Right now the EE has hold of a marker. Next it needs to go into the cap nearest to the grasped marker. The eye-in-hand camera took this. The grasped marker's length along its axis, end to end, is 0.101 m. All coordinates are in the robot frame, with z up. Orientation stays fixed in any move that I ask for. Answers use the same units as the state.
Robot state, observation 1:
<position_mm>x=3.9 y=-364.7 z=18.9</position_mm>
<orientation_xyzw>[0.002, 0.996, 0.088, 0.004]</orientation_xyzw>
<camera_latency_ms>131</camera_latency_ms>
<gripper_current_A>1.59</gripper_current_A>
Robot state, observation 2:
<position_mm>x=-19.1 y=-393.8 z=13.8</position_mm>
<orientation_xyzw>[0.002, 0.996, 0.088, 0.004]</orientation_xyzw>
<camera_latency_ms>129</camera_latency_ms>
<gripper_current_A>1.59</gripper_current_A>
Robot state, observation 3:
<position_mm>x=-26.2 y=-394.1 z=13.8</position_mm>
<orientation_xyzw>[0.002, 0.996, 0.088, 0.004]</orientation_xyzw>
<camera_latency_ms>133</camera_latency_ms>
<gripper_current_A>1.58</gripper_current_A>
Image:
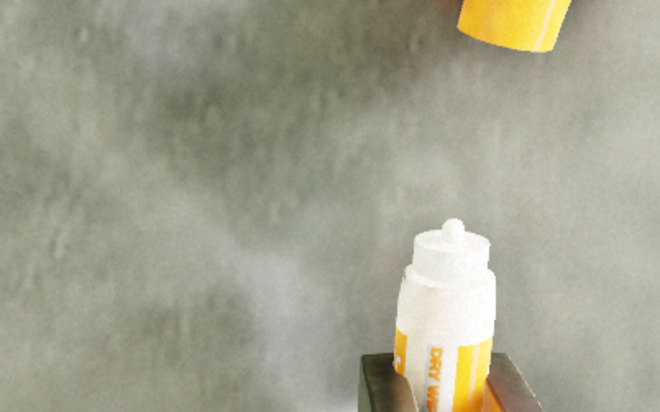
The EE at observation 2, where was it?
x=-19.1 y=-393.8 z=13.8
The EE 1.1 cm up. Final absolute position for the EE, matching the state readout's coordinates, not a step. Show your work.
Now at x=-26.2 y=-394.1 z=13.8
Move by x=0.0 y=0.0 z=11.0
x: -26.2 + 0.0 = -26.2
y: -394.1 + 0.0 = -394.1
z: 13.8 + 11.0 = 24.8
So: x=-26.2 y=-394.1 z=24.8
